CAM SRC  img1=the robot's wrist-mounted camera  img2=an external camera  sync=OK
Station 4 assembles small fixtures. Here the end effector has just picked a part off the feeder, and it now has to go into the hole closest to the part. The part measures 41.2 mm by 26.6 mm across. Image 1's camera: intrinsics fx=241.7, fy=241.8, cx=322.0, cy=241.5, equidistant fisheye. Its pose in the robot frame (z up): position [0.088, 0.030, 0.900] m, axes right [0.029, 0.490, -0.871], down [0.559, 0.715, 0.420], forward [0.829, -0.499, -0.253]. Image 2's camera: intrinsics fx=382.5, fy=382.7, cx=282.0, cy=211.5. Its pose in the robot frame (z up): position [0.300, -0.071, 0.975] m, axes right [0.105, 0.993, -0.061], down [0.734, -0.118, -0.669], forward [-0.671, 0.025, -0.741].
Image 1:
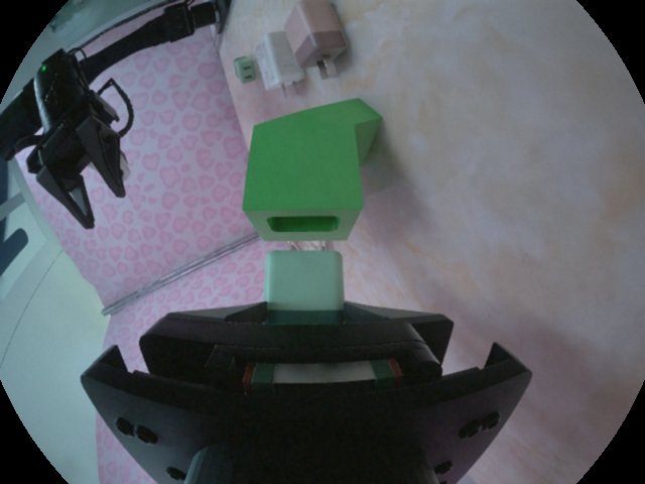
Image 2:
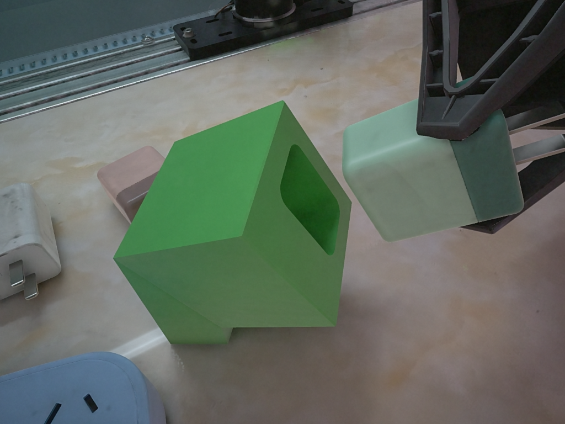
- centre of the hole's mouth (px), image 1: [303, 224]
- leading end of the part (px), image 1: [304, 256]
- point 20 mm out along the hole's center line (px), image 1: [303, 257]
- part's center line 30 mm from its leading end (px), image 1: [304, 309]
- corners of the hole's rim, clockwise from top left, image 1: [264, 216], [341, 215], [336, 231], [272, 232]
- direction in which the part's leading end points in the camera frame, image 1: [-0.02, -0.92, 0.38]
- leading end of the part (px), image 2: [363, 188]
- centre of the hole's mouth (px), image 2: [313, 201]
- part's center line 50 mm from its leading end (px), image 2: [523, 138]
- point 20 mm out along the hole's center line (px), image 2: [363, 191]
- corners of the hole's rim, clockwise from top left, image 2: [293, 137], [341, 206], [333, 261], [277, 195]
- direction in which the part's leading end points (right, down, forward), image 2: [-0.85, 0.27, 0.46]
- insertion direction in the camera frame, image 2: [-0.83, 0.17, 0.53]
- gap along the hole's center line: 19.9 mm
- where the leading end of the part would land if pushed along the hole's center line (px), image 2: [314, 198]
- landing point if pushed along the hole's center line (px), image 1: [304, 223]

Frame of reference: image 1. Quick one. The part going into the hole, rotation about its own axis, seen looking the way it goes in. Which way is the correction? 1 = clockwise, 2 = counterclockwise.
2

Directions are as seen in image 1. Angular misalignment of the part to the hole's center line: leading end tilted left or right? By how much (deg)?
right, 1°

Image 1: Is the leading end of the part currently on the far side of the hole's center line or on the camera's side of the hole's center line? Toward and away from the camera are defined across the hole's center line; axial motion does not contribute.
camera's side

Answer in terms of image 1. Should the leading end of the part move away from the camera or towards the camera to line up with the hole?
away

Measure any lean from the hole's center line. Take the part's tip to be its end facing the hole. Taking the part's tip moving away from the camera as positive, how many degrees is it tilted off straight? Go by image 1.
7°

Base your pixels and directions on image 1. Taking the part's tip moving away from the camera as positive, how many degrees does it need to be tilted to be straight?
-7°

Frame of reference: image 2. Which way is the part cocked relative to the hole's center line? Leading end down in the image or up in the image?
down

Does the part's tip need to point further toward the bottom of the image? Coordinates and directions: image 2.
No
